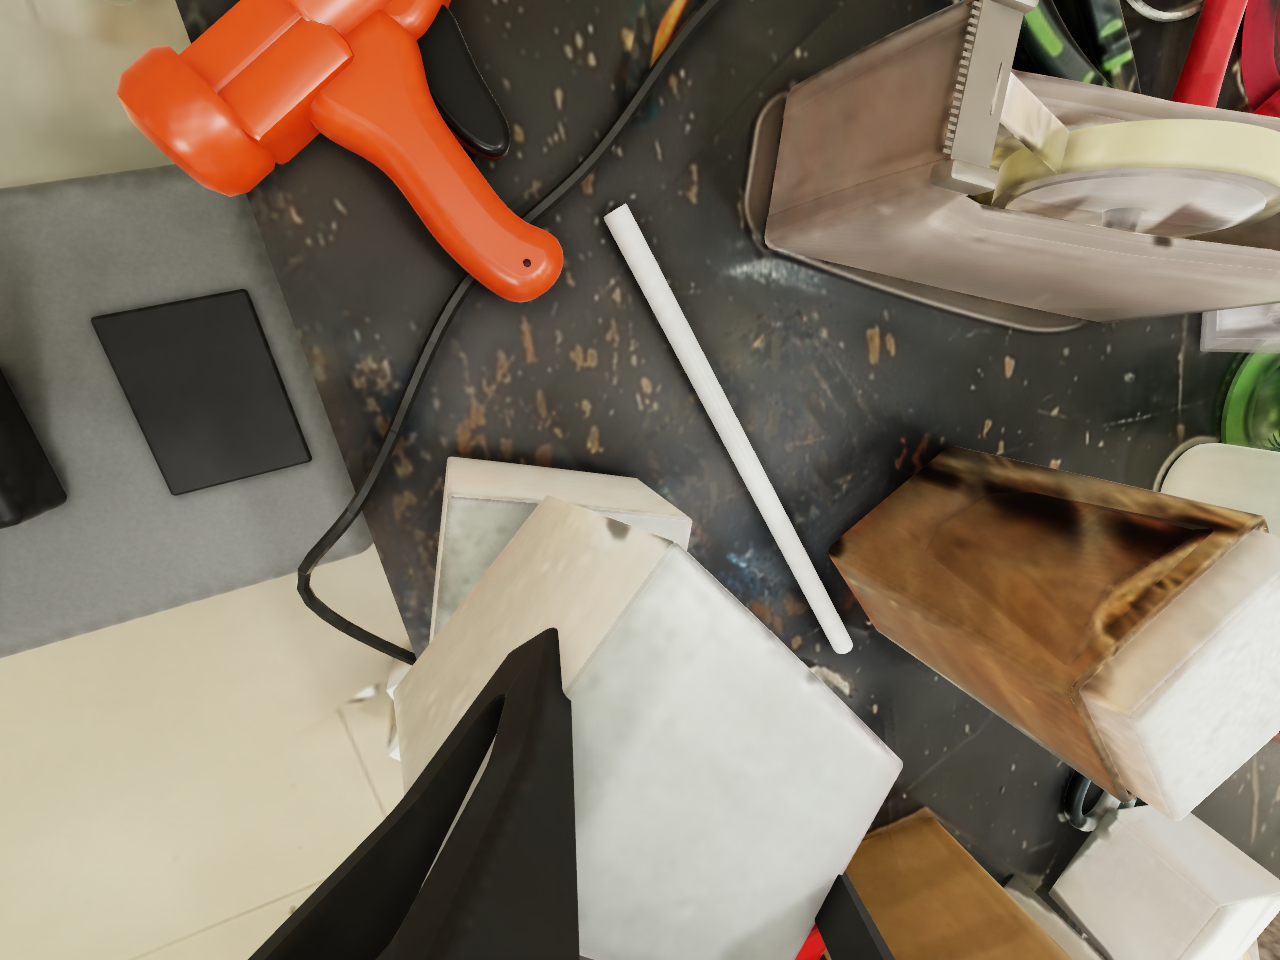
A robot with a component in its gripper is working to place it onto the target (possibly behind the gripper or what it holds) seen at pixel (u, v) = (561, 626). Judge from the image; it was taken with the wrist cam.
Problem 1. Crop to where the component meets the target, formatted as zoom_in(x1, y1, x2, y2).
zoom_in(240, 200, 1000, 960)
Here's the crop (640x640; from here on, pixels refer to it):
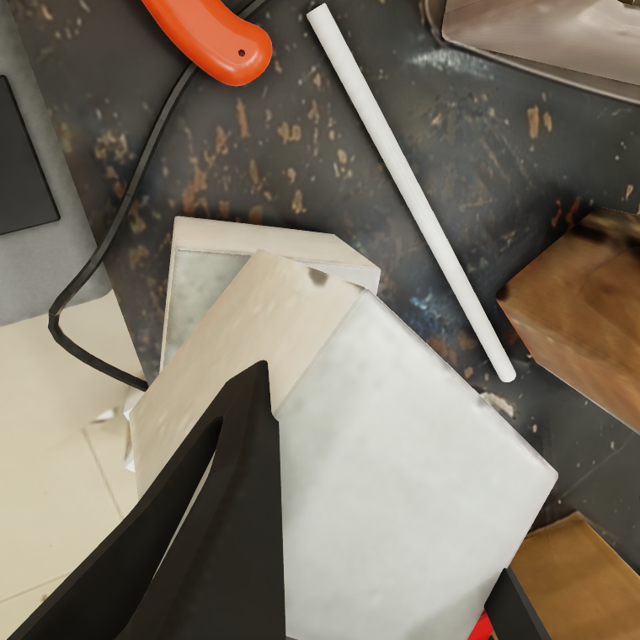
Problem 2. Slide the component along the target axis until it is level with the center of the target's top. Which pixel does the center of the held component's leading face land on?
[274, 366]
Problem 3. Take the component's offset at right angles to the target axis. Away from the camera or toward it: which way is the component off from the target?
away
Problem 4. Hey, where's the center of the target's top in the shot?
[270, 359]
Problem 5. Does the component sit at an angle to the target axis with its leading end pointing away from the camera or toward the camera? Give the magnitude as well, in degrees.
away, 5°
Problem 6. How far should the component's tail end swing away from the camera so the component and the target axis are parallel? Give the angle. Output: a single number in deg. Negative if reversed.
5
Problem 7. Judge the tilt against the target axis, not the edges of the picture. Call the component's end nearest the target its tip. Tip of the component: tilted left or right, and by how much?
Left by 10°
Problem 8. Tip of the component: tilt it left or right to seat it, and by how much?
Right by 10°
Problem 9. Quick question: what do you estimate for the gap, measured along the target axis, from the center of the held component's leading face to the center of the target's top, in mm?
16.2 mm
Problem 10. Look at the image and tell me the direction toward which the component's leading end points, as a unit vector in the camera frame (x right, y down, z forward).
[-0.42, -0.08, 0.90]
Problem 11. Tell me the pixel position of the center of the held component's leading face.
[282, 386]
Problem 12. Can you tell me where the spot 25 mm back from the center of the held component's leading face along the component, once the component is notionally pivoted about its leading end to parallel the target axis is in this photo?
[296, 425]
